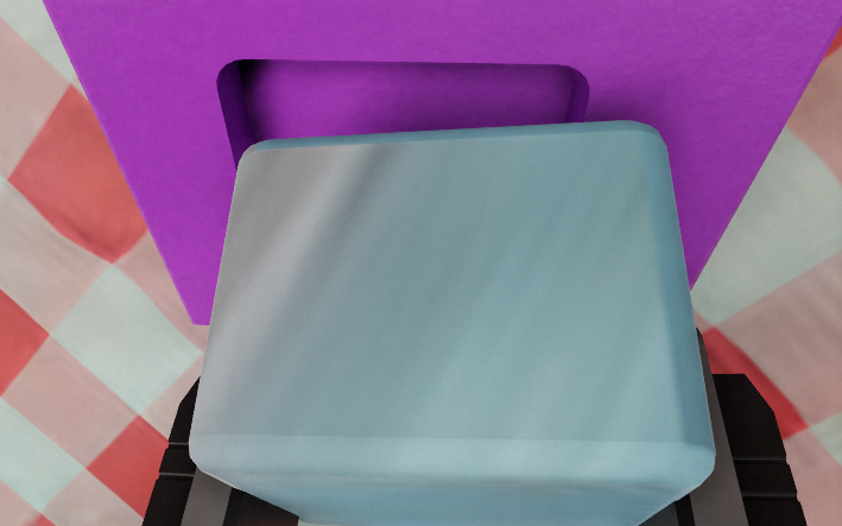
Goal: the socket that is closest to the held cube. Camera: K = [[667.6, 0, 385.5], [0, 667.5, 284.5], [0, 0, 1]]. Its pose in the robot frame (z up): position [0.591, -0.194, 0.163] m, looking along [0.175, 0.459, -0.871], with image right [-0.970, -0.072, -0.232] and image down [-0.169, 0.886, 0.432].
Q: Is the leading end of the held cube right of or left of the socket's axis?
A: Right
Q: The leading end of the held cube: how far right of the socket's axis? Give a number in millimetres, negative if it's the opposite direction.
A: 8
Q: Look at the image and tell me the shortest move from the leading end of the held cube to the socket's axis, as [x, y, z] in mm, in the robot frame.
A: [8.4, 5.1, -0.9]
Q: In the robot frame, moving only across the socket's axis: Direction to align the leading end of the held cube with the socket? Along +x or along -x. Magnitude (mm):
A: +x, 8 mm
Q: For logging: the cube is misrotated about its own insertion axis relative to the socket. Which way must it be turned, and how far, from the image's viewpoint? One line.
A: clockwise 6 degrees
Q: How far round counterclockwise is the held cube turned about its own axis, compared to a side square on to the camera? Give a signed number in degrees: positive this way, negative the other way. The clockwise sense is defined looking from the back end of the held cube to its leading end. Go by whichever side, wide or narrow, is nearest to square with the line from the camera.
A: 4
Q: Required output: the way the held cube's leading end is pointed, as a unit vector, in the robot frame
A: [0.18, -0.60, -0.78]
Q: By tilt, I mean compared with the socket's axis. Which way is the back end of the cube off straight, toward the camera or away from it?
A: Away from the camera, by 11°.
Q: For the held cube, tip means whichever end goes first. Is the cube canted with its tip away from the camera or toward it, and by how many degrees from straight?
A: Tip toward the camera, 11°
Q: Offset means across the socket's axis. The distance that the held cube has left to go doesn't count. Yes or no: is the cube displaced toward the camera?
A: Yes
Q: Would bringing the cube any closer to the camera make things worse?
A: Yes
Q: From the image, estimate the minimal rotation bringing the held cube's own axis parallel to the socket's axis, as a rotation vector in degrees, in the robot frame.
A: [11, 1, 2]
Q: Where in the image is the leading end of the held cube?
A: (451, 234)
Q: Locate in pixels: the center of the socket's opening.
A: (399, 203)
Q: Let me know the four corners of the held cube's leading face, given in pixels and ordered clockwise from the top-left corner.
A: (225, 133), (674, 107), (606, 303), (323, 306)
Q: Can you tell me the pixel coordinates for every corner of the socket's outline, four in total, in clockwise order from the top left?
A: (200, 58), (603, 65), (539, 304), (267, 293)
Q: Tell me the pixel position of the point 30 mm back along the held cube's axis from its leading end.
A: (449, 432)
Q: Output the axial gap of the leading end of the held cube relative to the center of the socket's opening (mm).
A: 11 mm
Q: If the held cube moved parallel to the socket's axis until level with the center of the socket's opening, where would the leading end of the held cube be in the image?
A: (452, 183)
